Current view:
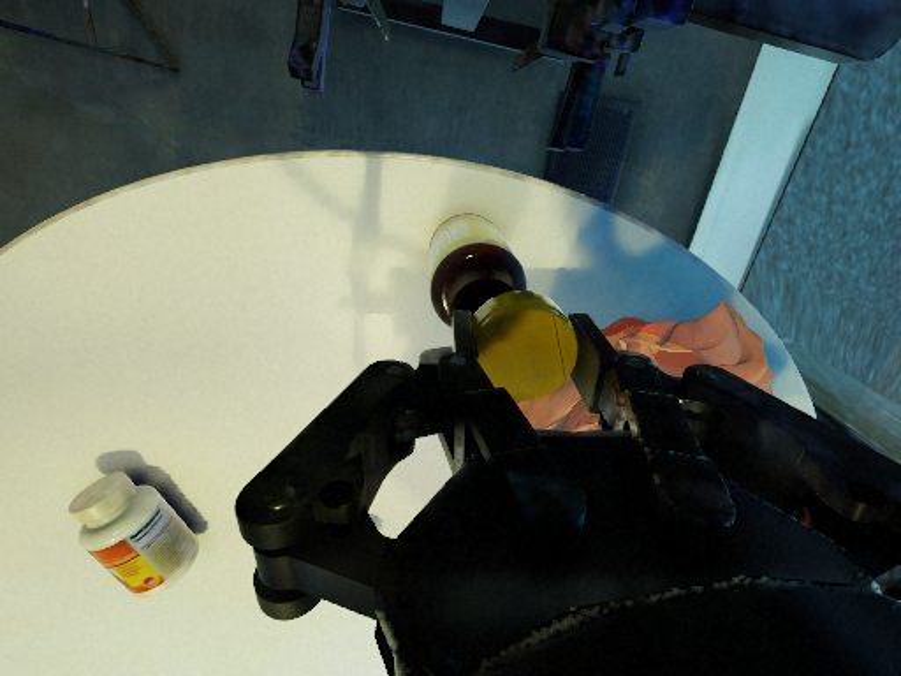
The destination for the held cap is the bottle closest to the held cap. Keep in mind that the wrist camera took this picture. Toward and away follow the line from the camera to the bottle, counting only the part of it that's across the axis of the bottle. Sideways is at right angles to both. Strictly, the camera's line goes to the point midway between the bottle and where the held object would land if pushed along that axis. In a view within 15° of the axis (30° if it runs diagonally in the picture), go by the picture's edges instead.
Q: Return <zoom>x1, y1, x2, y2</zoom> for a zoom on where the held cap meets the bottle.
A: <zoom>400, 220, 610, 430</zoom>
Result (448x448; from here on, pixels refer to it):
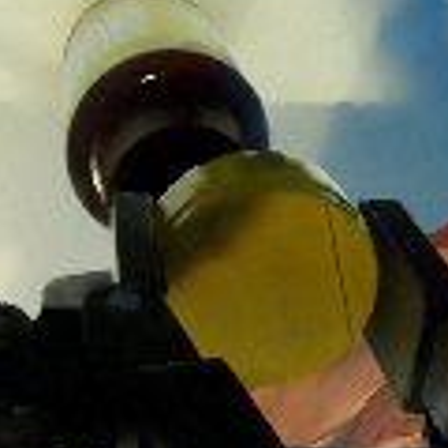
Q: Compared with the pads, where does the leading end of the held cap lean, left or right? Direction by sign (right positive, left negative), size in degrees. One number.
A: -1
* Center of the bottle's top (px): (182, 199)
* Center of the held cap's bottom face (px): (248, 251)
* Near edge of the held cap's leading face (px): (216, 157)
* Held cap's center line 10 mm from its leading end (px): (258, 278)
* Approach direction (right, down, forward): [-0.05, -0.45, 0.89]
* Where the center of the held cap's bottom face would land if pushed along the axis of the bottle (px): (223, 191)
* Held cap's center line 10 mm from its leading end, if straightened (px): (259, 277)
